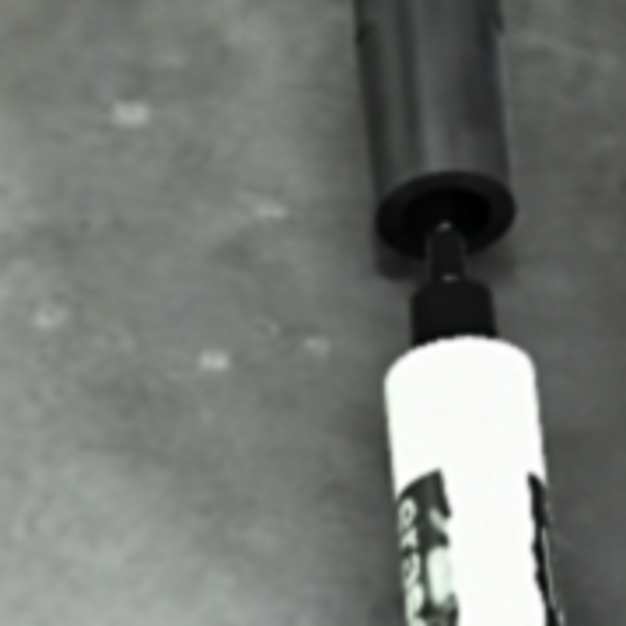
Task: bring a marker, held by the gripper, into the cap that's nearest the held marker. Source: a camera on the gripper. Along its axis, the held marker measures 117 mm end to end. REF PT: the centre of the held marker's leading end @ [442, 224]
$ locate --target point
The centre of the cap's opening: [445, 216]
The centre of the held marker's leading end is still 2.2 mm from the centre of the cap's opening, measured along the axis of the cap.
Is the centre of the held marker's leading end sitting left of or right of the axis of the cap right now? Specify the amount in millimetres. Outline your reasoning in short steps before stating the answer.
Leading end at [442, 224], cap at [445, 216]
Gap along the axis ≈ 2.2 mm
Pushed straight in, it lands at [441, 208]
Its miss has a component of 3.4 px left
Scale that way ≈ 8.84 px/mm
Offset = 3.4 / 8.84 = 0.4 mm
So: Left, 0.4 mm
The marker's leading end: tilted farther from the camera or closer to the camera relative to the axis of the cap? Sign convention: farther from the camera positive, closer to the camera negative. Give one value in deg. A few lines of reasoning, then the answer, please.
Leading end at [442, 224]
30 mm back along its center line: [466, 452]
If it were straight, that would be at [465, 453]
The difference has a component of 0.7 px closer to the camera
At about 4.78 px/mm, that's 0.7 / 4.78 = 0.1 mm
Its back end leans asin(0.1 / 30) = 0° that way
So: 0
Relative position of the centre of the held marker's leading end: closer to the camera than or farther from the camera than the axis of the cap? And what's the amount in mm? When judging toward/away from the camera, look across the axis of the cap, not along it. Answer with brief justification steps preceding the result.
Leading end at [442, 224], cap at [445, 216]
Gap along the axis ≈ 2.2 mm
Pushed straight in, it lands at [441, 208]
Its miss has a component of 8.8 px closer to the camera
Scale that way ≈ 5.5 px/mm
Offset = 8.8 / 5.5 = 1.6 mm
So: Closer, 1.6 mm
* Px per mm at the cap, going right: 8.8
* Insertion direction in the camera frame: [-0.04, -0.90, 0.43]
